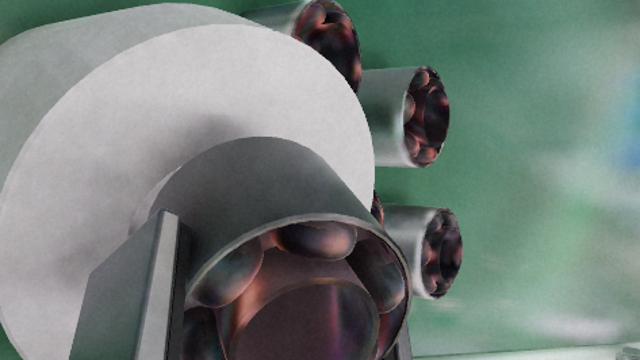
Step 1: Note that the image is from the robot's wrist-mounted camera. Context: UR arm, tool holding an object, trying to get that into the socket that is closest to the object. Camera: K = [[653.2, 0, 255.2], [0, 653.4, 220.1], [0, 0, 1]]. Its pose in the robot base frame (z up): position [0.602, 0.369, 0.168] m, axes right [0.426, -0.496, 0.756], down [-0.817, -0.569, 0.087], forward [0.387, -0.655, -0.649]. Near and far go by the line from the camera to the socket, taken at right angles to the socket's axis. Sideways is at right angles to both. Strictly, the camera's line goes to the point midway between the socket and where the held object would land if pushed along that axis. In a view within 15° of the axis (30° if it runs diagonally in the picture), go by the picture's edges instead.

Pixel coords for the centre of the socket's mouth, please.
[211, 238]
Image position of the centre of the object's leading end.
[248, 232]
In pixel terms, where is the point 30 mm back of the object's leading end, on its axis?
[292, 318]
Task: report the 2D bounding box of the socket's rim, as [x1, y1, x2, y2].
[125, 153, 287, 316]
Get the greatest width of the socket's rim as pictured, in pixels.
181 px
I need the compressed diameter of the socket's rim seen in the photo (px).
140 px
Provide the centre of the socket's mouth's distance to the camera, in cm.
16.6 cm
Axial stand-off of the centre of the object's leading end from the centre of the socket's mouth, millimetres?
22 mm
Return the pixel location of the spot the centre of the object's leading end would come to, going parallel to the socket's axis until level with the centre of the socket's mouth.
[202, 191]
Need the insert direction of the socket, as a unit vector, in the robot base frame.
[0.43, 0.00, -0.91]
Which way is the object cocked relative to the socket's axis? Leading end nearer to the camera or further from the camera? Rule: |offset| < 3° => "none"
Further
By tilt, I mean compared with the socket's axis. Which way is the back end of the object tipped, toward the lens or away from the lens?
Toward the lens
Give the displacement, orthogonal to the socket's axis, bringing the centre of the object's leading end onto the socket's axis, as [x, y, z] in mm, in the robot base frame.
[-5.9, -12.3, -2.8]
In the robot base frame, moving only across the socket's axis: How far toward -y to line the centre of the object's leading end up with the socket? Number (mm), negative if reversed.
12
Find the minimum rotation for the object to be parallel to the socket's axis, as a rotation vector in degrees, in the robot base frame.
[6, 13, 3]
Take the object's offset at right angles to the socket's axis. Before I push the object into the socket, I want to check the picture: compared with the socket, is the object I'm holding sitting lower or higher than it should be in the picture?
higher
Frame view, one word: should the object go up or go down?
down
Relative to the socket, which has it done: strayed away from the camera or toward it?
toward
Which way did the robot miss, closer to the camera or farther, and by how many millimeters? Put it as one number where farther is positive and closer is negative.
-12 mm
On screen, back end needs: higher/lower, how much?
Higher, 12°
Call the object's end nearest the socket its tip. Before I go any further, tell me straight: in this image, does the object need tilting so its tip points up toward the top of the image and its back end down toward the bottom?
No
